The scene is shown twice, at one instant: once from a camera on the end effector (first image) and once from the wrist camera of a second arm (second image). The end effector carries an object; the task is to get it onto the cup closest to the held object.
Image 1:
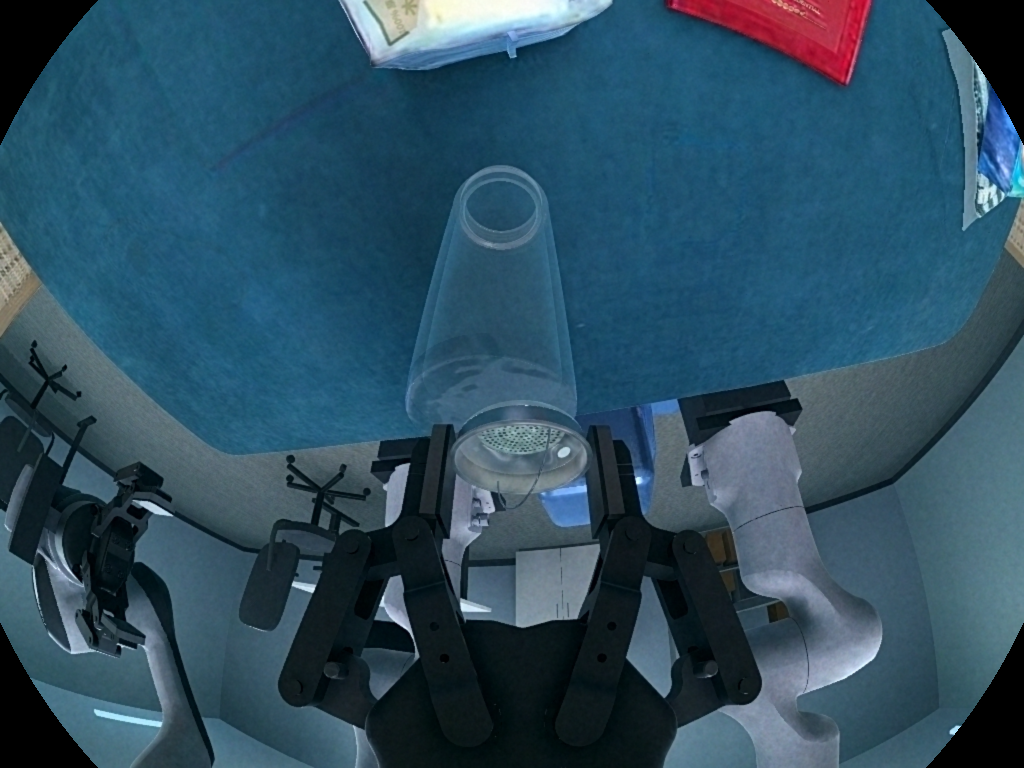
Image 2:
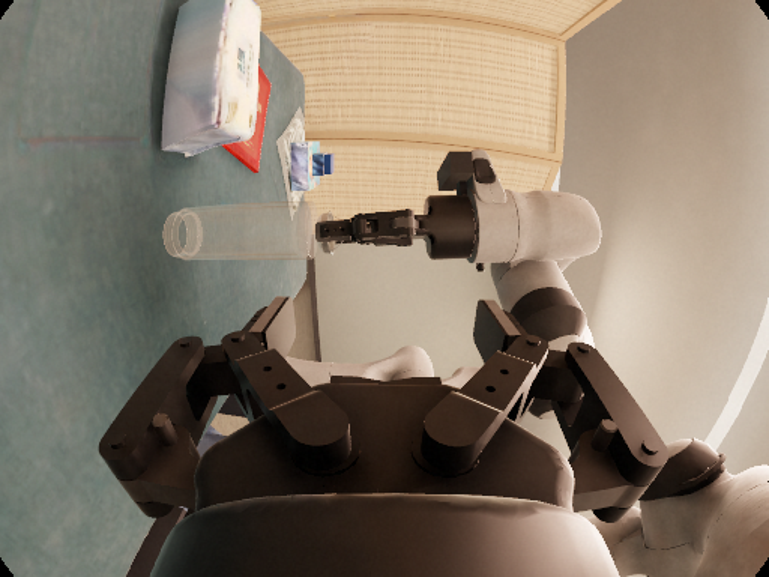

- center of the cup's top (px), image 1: [490, 414]
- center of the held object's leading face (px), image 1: [520, 429]
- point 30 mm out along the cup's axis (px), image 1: [487, 486]
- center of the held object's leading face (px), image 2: [318, 233]
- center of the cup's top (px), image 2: [312, 230]
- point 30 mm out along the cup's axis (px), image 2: [338, 230]
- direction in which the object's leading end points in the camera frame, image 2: [-1.00, 0.03, 0.01]
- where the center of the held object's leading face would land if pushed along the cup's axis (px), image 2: [314, 233]
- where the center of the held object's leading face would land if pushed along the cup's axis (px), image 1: [520, 418]

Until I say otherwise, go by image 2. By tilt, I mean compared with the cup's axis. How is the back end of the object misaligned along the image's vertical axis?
Tilted up

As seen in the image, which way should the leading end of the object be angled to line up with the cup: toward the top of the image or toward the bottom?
top

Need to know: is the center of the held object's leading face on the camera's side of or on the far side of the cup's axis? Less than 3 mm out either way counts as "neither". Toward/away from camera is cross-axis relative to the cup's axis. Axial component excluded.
far side

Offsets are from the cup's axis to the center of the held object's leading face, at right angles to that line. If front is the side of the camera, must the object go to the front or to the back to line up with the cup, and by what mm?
To the front, 11.3 mm.

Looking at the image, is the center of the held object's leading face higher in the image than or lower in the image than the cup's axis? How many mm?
4.0 mm lower

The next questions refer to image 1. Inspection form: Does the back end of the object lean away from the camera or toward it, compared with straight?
The back end leans 3° toward the camera.

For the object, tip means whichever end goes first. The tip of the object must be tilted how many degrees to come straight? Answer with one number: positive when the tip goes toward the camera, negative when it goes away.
+3°
